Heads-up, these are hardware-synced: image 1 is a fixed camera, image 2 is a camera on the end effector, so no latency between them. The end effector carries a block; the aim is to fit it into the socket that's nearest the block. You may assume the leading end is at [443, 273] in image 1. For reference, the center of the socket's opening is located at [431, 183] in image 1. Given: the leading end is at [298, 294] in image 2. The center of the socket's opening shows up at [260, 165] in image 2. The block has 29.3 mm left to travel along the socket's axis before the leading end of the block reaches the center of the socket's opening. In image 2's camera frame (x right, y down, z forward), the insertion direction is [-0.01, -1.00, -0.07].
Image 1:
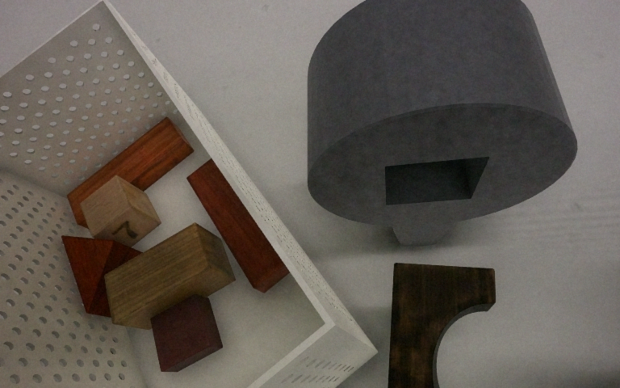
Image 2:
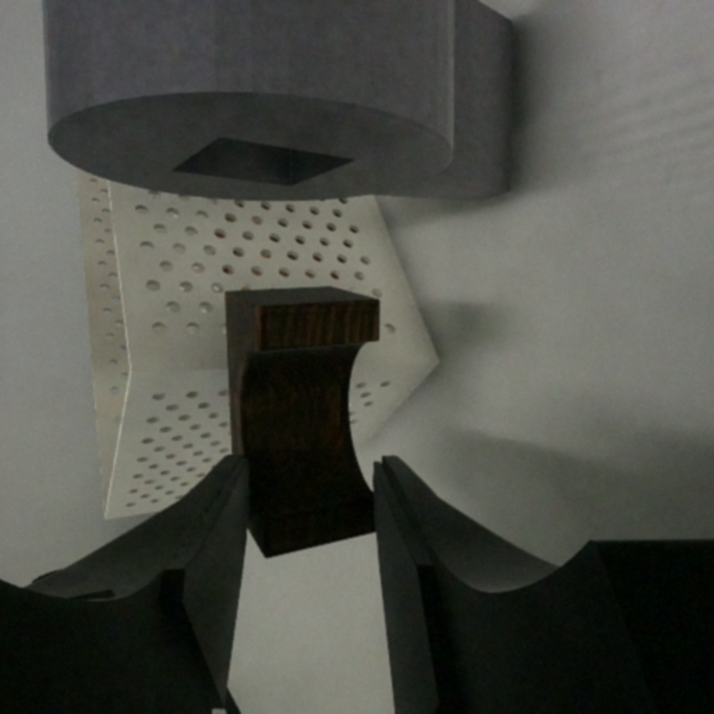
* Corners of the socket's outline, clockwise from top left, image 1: [384, 166], [490, 156], [471, 198], [386, 205]
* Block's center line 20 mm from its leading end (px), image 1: [442, 335]
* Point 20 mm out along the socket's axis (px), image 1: [440, 238]
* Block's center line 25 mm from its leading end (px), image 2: [300, 394]
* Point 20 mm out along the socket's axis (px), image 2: [262, 253]
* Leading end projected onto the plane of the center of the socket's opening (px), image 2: [297, 169]
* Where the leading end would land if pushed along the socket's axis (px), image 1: [431, 194]
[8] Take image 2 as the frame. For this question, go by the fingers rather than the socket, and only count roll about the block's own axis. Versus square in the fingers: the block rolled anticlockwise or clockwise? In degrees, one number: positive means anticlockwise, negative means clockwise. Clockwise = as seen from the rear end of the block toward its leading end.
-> -22
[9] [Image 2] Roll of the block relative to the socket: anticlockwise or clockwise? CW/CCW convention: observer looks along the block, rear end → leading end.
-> Anticlockwise
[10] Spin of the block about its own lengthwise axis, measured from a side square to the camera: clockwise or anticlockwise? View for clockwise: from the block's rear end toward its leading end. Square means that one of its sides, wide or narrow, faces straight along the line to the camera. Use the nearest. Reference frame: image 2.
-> Clockwise
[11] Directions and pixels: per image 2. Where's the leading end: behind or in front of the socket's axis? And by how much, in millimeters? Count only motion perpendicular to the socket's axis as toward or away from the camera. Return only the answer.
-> 3.4 mm behind
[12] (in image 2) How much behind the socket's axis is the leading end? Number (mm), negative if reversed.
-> 3.4
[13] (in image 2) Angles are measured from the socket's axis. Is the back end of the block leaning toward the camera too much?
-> No
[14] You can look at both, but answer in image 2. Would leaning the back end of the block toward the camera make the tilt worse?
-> No
